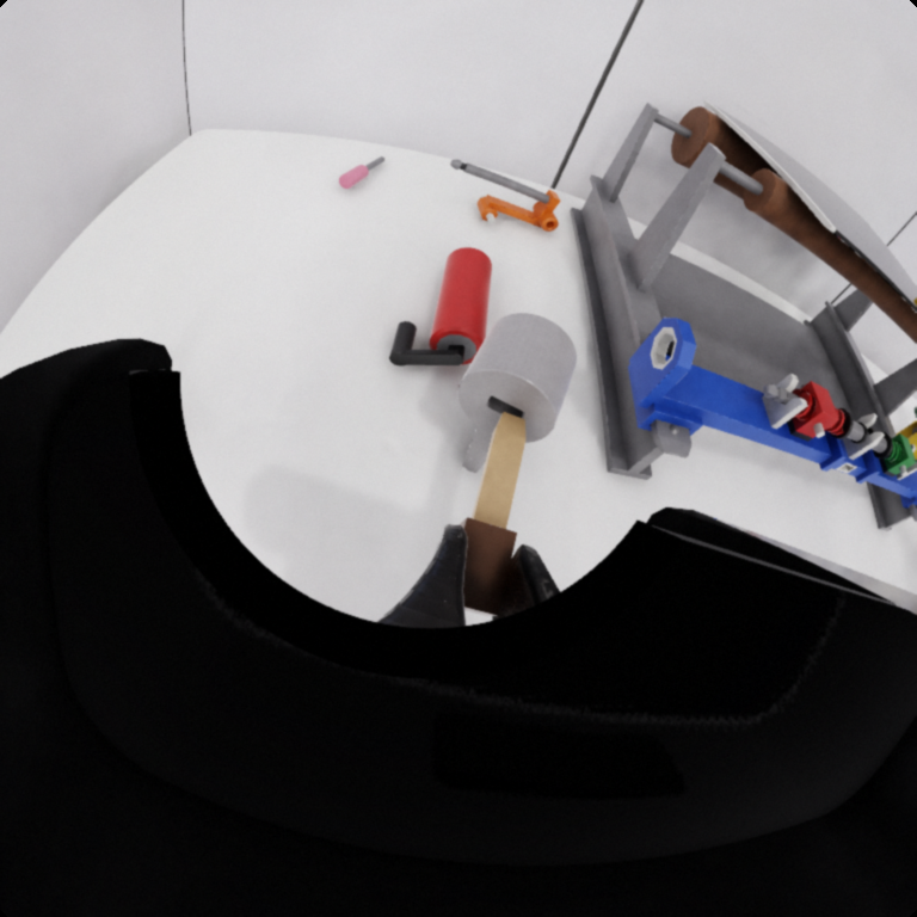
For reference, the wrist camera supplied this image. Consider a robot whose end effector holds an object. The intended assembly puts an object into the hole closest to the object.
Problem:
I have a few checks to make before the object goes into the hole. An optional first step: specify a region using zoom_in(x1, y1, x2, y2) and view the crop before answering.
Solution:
zoom_in(430, 380, 600, 550)
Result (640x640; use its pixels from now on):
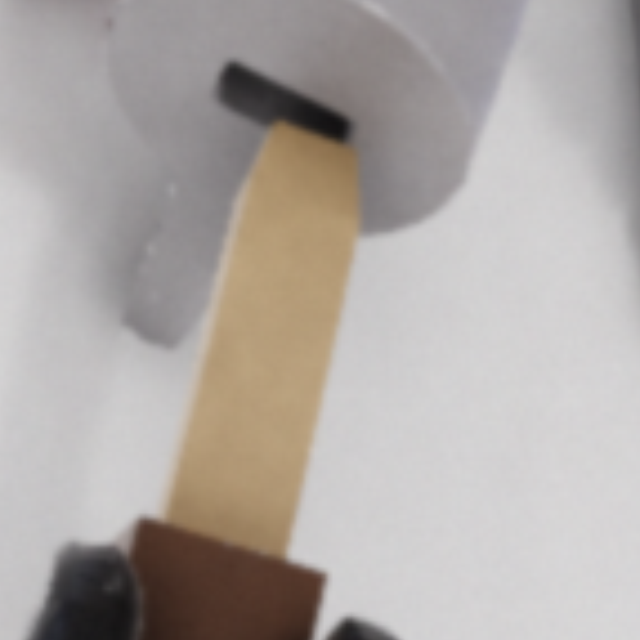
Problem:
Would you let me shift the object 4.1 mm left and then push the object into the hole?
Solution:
Not yet. Tilt the object's back end 9 degrees left and 7 degrees toward the camera, pivoting on its leading end. Turn it 2 degrees counterclockwise, as seen from its back end. Then make that move, and guide it straight in.
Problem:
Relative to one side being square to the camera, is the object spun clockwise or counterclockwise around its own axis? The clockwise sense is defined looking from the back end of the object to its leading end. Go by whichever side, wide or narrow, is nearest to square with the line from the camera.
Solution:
Clockwise
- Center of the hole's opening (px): (282, 111)
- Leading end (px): (314, 136)
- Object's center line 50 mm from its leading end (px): (204, 604)
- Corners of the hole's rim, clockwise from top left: (229, 58), (359, 124), (334, 162), (208, 98)
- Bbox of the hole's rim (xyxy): [208, 58, 359, 162]
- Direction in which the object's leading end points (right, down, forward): [0.25, -0.88, 0.40]
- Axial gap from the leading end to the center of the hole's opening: 1.3 mm
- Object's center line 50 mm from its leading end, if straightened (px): (129, 555)
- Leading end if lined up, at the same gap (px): (278, 120)
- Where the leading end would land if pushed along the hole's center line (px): (318, 127)
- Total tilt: 12 degrees
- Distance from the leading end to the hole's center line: 4.1 mm
